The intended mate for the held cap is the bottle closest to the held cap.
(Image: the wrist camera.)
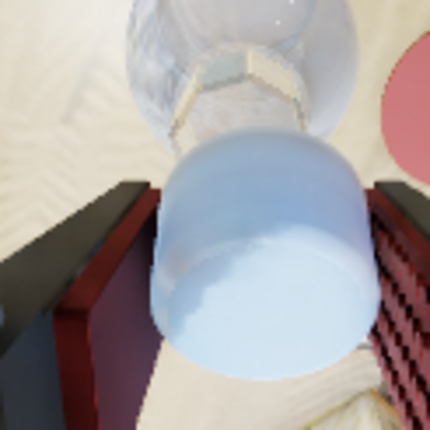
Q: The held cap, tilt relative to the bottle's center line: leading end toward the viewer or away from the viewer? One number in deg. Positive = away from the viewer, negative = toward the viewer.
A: -13

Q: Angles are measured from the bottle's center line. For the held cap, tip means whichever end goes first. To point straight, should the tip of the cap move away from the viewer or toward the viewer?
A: away
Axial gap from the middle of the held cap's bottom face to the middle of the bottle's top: 23 mm
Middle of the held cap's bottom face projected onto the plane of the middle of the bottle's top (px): (260, 155)
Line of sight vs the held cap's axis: 39°
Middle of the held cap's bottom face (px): (263, 210)
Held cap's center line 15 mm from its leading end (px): (264, 278)

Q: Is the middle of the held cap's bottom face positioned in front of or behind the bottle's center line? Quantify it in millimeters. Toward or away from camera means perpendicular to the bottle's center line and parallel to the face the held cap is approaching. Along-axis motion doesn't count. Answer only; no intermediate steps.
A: 2 mm behind
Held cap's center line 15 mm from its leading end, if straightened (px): (265, 258)
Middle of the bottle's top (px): (240, 145)
